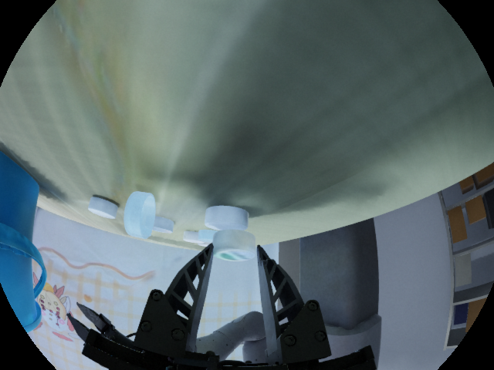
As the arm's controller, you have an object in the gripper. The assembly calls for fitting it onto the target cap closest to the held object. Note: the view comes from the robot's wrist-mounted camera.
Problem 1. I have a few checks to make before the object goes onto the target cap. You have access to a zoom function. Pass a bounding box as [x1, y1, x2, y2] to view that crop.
[180, 190, 290, 300]
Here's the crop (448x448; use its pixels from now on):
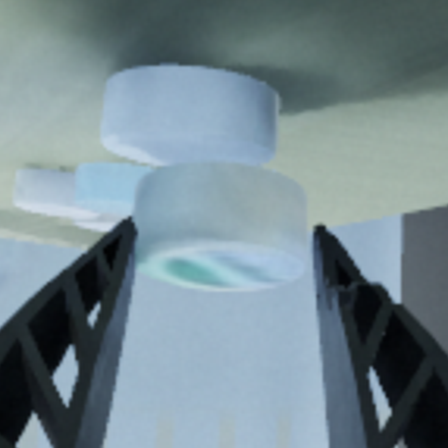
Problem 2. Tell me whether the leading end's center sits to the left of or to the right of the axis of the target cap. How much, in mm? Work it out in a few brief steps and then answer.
Leading end at (221, 196), target cap at (187, 154)
Gap along the axis ≈ 7.6 mm
Pushed straight on, it lands at (223, 157)
Its miss has a component of 36.0 px to the right
Scale that way ≈ 5.2 px/mm
Offset = 36.0 / 5.2 = 6.9 mm
=> 6.9 mm right
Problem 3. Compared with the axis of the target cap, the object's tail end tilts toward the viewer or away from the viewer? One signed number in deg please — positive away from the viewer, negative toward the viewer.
-14
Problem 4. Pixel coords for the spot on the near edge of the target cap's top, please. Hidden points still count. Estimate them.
(186, 134)
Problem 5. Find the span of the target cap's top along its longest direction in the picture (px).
174
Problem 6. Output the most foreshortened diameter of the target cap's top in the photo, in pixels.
35
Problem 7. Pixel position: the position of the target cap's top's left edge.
(100, 147)
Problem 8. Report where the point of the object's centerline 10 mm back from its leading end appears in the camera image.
(218, 245)
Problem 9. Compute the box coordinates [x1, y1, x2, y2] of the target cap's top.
[101, 133, 274, 171]
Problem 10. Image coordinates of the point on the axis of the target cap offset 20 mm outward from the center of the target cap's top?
(180, 257)
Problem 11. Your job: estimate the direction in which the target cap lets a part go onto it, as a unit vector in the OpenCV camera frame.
[0.04, -0.90, 0.43]
